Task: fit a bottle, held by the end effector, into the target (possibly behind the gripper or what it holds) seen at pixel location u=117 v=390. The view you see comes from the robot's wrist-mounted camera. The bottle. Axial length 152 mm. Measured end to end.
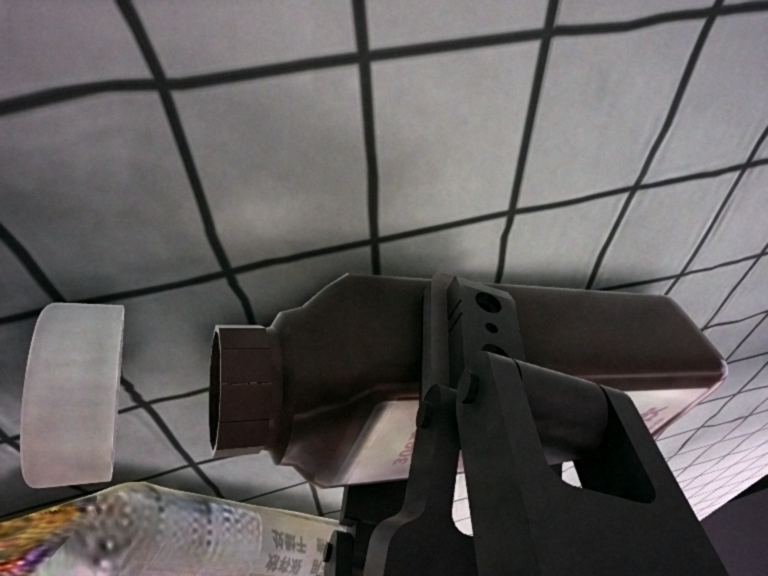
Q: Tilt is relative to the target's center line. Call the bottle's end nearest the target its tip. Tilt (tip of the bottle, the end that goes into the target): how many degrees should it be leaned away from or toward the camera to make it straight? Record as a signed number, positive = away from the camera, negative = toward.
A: -3°
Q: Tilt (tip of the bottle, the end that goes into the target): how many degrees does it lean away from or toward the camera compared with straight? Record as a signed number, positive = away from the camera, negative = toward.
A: 3°
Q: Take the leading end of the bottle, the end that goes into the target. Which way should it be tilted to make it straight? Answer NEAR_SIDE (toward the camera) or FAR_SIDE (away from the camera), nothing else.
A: NEAR_SIDE
